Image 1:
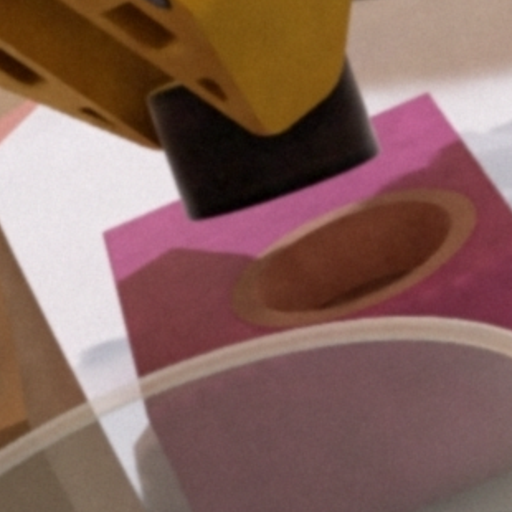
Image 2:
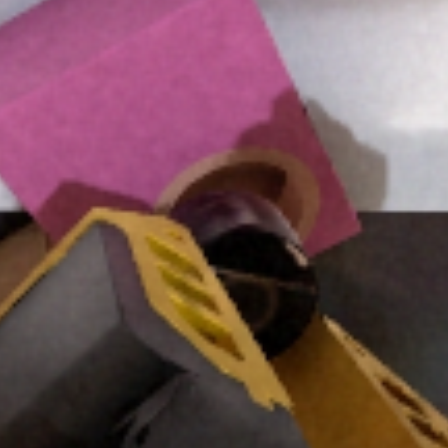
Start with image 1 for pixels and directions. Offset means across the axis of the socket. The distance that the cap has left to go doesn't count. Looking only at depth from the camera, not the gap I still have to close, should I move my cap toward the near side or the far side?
Toward the near side.
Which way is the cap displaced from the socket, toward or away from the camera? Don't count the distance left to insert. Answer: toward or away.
away
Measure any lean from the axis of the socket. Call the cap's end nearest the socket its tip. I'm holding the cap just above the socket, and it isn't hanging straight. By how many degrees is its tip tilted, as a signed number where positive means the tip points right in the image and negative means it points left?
-3°
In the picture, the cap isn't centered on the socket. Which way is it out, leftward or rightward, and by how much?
Leftward, 5 mm
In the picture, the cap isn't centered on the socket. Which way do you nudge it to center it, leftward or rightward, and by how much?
Rightward, 5 mm
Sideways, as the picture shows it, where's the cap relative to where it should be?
Too far left
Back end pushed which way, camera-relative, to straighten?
Toward the camera.
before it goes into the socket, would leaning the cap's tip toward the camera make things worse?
yes
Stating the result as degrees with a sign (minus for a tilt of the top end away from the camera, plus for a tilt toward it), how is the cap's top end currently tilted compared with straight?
-16°
